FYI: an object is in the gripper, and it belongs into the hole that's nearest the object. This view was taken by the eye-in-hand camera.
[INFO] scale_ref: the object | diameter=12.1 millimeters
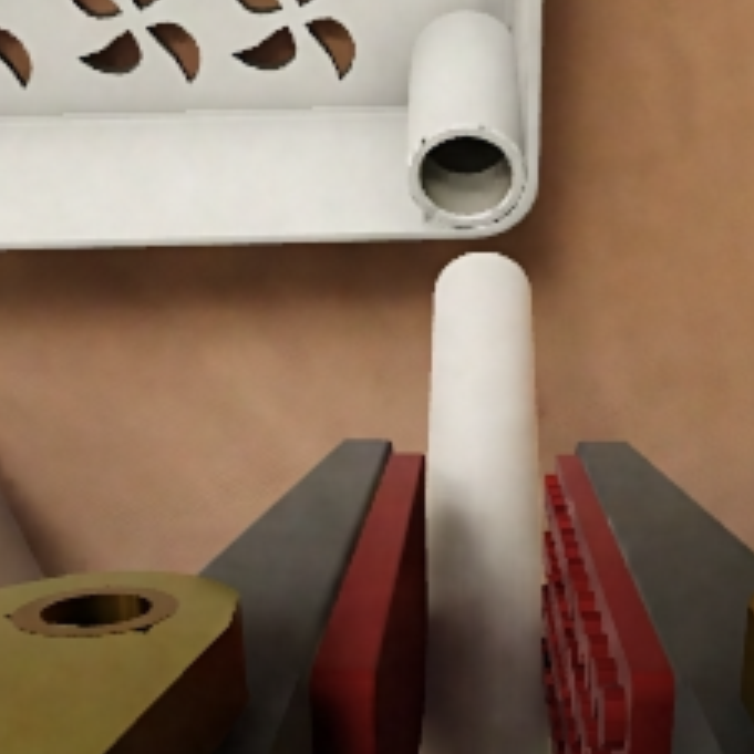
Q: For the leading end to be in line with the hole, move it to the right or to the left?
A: Left
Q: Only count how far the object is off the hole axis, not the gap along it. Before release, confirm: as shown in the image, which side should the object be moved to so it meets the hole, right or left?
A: Left
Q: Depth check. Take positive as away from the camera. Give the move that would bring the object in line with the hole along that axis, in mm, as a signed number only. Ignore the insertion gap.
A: -2
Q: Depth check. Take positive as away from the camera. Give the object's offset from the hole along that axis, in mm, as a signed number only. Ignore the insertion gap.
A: +2
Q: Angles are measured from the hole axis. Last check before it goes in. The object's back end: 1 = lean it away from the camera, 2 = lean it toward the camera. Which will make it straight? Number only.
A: 1
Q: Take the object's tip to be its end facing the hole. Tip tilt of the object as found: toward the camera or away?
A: As found, the tip is tilted 9° away from the camera.
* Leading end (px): [482, 293]
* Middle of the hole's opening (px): [466, 179]
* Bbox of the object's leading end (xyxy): [435, 250, 530, 333]
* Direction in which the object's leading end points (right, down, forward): [0.00, -0.78, 0.62]
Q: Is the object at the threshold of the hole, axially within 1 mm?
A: No
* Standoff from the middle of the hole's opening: 19 mm
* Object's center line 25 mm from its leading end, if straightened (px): [483, 447]
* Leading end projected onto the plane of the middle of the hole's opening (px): [482, 193]
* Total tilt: 9 degrees
